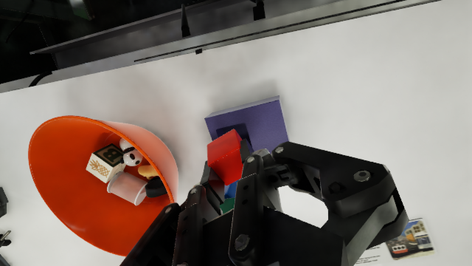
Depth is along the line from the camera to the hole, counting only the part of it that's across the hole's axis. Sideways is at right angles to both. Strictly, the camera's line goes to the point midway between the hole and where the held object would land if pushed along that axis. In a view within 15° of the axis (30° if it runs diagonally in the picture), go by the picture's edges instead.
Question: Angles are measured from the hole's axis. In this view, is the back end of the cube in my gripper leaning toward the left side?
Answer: No
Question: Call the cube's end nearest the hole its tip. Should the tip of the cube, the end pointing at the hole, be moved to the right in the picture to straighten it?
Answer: Yes
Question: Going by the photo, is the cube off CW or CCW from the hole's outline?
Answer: It's off 12.4° CCW.
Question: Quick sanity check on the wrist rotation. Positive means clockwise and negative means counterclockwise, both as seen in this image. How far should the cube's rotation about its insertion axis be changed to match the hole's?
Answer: 12.4°
